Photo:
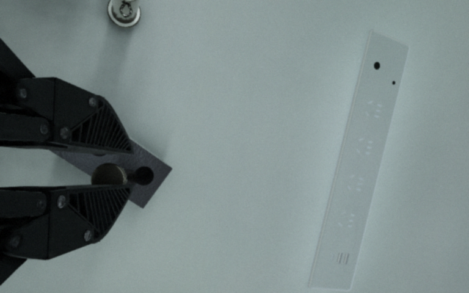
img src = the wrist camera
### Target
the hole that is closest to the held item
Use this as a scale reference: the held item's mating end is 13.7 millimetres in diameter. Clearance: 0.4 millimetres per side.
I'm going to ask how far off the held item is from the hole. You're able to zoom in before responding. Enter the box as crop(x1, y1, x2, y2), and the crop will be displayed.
crop(90, 130, 190, 230)
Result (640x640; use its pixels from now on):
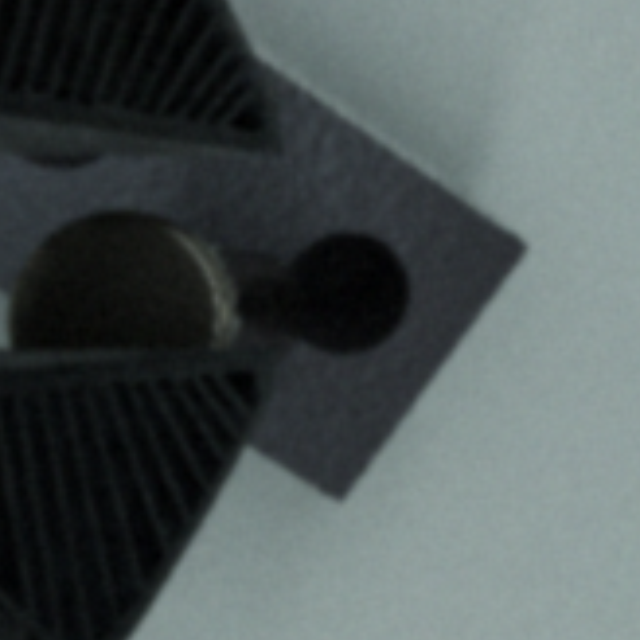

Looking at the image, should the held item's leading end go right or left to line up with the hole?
Right

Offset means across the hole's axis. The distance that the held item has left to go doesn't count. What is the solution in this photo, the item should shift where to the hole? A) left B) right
B

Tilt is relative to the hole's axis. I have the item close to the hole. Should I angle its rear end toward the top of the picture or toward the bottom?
Bottom

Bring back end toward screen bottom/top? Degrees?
Toward screen bottom, 11.0°

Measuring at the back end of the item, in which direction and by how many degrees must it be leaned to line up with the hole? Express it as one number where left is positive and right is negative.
-11.8°

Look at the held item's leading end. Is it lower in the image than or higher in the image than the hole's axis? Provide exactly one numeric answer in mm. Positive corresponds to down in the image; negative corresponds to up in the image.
0
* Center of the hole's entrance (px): (346, 293)
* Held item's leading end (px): (245, 311)
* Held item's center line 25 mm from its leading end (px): (203, 313)
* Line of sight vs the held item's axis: 9.3 degrees

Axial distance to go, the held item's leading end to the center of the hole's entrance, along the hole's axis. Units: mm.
Hard to tell when looking along the axis: roughly 0 to 21 mm. A side view would settle it.
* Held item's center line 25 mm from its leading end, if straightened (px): (257, 357)
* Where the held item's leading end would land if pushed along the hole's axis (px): (243, 303)
